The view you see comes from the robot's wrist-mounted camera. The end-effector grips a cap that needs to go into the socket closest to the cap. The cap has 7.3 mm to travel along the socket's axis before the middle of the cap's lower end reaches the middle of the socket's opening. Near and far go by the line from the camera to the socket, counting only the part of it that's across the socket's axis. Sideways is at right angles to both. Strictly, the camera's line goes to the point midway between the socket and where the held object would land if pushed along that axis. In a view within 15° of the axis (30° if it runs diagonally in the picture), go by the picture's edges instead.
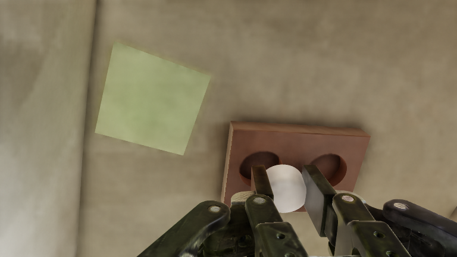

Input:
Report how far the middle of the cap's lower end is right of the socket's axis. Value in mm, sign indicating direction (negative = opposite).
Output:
7.6
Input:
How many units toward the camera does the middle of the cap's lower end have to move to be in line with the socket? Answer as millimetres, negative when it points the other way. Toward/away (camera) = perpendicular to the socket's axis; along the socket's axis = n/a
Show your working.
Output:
Leading end at (281, 181), socket at (261, 169)
Gap along the axis ≈ 7.3 mm
Pushed straight in, it lands at (277, 174)
Its miss has a component of 11.5 px away from the camera
Scale that way ≈ 1.41 px/mm
Offset = 11.5 / 1.41 = 8.2 mm
Answer: 8.2
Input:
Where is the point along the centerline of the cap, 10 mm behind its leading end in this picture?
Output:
(284, 192)
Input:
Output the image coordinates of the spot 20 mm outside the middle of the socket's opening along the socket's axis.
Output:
(269, 189)
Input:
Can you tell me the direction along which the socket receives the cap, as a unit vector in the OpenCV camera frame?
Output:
[-0.13, -0.39, 0.91]
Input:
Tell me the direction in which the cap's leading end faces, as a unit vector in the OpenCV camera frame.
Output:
[0.01, -0.45, 0.89]
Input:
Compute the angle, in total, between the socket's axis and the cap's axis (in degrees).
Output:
8 degrees
